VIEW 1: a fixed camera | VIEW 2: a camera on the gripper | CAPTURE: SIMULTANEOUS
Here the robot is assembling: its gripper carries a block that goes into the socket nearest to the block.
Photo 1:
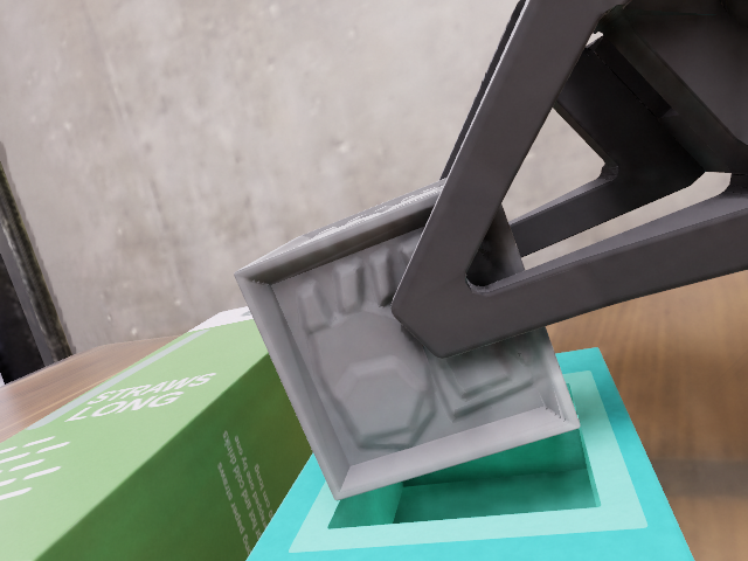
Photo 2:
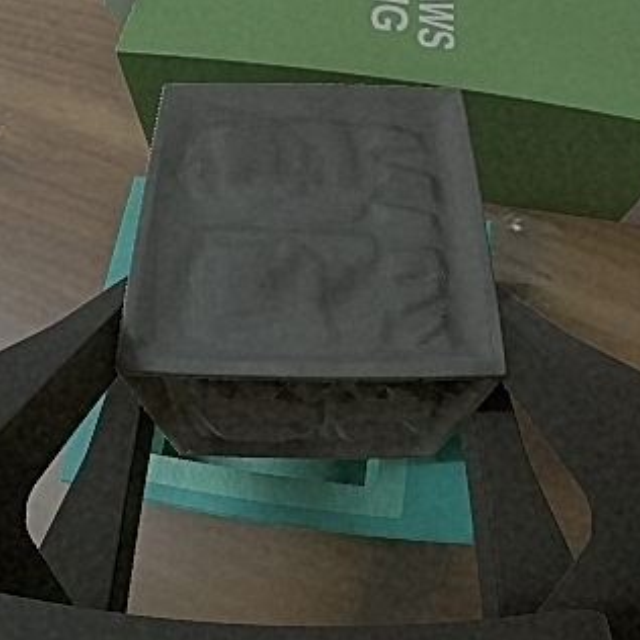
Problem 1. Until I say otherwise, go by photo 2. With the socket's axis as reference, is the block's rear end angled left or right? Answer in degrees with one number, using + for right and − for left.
0

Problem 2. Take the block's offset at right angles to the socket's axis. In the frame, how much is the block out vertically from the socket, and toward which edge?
1.9 mm, toward the top edge

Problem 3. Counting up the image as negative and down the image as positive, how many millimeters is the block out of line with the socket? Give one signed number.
-1.9 mm

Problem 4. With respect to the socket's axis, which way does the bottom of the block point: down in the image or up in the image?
Down

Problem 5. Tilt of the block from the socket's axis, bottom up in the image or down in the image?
Down

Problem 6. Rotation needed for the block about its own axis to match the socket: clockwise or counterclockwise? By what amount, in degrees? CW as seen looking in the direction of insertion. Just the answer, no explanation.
7° clockwise
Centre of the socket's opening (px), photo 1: (464, 446)
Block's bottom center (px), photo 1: (449, 410)
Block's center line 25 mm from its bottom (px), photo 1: (414, 320)
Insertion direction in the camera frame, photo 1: [0.25, 0.95, 0.18]
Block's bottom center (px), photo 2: (307, 342)
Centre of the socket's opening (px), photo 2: (273, 356)
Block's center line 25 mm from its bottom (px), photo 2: (309, 292)
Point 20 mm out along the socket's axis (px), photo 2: (269, 333)
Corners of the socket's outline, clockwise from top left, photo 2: (183, 236), (399, 264), (376, 487), (137, 450)
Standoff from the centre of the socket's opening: 6.2 mm
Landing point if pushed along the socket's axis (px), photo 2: (306, 349)
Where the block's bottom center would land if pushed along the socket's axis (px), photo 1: (455, 432)
